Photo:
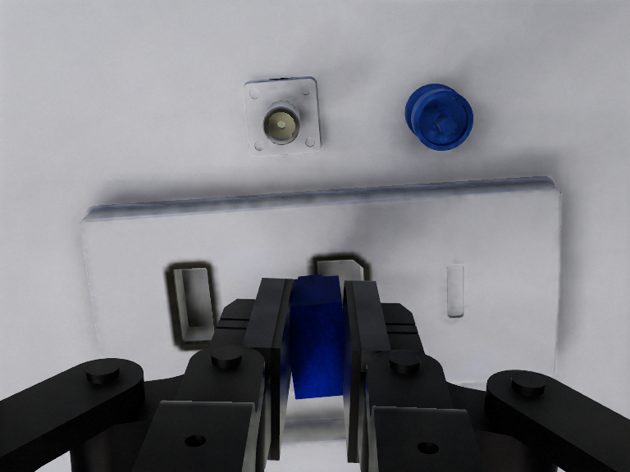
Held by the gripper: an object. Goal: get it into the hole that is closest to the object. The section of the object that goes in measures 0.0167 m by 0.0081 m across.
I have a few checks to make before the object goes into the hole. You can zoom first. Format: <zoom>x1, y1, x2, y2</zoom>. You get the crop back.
<zoom>260, 230, 430, 400</zoom>
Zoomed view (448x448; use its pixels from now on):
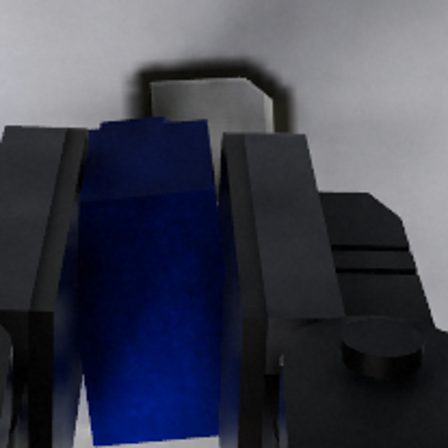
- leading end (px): [153, 203]
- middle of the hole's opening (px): [217, 178]
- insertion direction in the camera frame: [-0.01, -0.29, 0.96]
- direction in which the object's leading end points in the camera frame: [0.00, -0.27, 0.96]
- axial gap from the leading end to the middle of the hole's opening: 7 mm
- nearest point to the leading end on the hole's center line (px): [220, 205]
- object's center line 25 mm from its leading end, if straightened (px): [156, 325]
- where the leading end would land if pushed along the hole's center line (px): [152, 176]
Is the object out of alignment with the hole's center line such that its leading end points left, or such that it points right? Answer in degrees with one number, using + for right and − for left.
0.4
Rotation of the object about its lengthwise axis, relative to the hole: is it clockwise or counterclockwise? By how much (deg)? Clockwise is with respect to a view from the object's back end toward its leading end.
counterclockwise, 2.5°
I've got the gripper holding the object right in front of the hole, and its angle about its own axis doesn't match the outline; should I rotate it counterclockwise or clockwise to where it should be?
Rotate it 2.5° clockwise.
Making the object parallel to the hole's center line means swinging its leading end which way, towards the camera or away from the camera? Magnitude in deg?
towards, 1.4°
